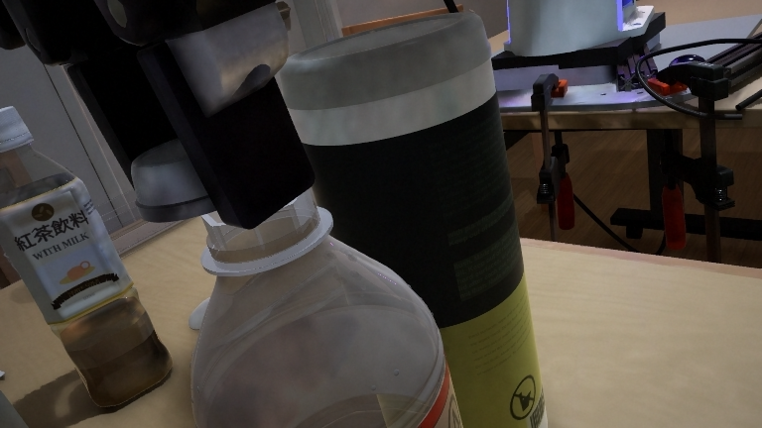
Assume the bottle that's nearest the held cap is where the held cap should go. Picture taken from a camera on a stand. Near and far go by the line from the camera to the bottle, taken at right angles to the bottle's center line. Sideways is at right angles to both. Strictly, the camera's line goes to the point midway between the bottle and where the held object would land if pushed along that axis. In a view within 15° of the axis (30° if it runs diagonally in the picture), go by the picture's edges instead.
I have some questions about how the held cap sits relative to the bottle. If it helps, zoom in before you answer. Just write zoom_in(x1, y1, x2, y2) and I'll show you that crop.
zoom_in(50, 60, 340, 350)
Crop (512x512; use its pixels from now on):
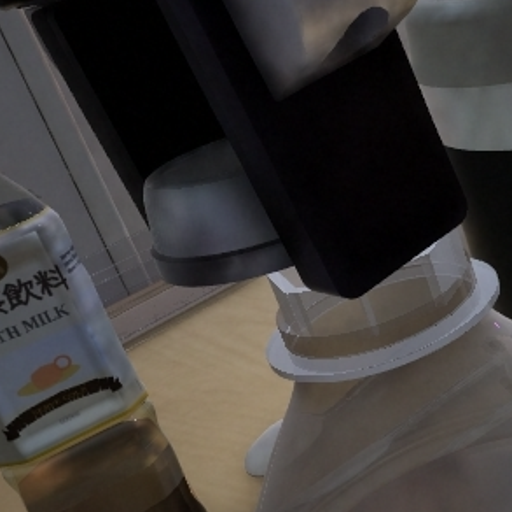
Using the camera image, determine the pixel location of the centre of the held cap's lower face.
(279, 234)
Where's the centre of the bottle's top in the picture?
(361, 247)
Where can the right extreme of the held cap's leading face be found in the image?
(392, 197)
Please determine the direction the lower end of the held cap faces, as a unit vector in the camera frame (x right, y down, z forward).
[0.22, 0.89, 0.39]
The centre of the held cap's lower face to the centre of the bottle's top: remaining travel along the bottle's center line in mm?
3.9 mm
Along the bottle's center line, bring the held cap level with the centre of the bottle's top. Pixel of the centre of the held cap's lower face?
(290, 261)
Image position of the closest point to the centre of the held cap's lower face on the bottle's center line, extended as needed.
(351, 219)
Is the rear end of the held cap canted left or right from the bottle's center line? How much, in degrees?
right, 1 degree
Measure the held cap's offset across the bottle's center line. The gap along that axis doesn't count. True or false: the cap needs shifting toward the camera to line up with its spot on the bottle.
True
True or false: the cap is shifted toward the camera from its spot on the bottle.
False
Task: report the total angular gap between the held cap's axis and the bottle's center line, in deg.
1 degree
